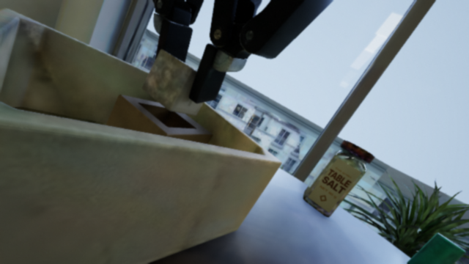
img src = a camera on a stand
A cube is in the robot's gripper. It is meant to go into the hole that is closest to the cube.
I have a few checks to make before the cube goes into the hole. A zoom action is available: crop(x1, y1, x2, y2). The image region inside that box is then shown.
crop(100, 10, 240, 150)
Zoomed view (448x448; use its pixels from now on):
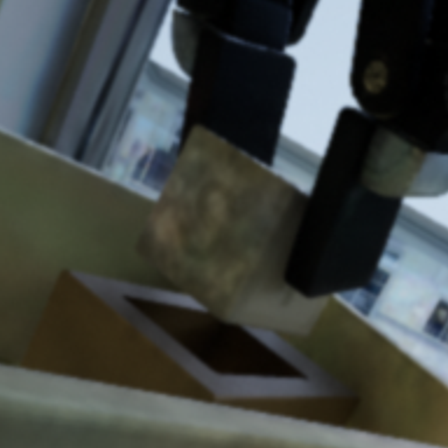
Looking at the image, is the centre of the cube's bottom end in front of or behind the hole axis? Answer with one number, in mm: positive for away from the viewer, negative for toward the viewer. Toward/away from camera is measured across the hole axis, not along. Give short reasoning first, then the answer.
Bottom at (225, 297), hole at (221, 340)
Gap along the axis ≈ 8.7 mm
Pushed straight in, it lands at (208, 330)
Its miss has a component of 3.0 px away from the viewer
Scale that way ≈ 1.24 px/mm
Offset = 3.0 / 1.24 = 2.4 mm
Answer: 2.4
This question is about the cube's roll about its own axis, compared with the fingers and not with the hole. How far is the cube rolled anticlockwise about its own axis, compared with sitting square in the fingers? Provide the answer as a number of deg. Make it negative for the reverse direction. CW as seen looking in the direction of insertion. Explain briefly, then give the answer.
Across its bottom, its midline runs from (184, 265) to (269, 332)
Square in the fingers, that would run from (184, 265) to (269, 332)
So it's rolled about 0°
Answer: 0
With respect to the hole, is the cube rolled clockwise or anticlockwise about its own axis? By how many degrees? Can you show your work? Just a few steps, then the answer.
Across its bottom, its midline runs from (184, 265) to (269, 332)
Matched to the hole, that would run from (184, 265) to (268, 332)
So it's rolled about 1° anticlockwise
Answer: 1° anticlockwise
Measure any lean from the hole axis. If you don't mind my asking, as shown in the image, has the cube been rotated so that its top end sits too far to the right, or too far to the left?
Its top end sits 2° too far to the right.
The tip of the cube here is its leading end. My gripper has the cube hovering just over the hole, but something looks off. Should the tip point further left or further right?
Further right.
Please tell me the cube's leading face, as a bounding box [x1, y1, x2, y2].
[130, 250, 307, 339]
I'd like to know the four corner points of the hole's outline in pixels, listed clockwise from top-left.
(120, 294), (225, 314), (310, 379), (216, 374)
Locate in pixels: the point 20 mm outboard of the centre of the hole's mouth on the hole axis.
(260, 263)
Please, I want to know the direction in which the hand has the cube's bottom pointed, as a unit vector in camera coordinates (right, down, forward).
[-0.53, 0.83, 0.19]
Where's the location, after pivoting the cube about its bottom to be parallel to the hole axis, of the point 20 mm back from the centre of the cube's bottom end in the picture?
(263, 219)
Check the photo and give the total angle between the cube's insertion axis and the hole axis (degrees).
2
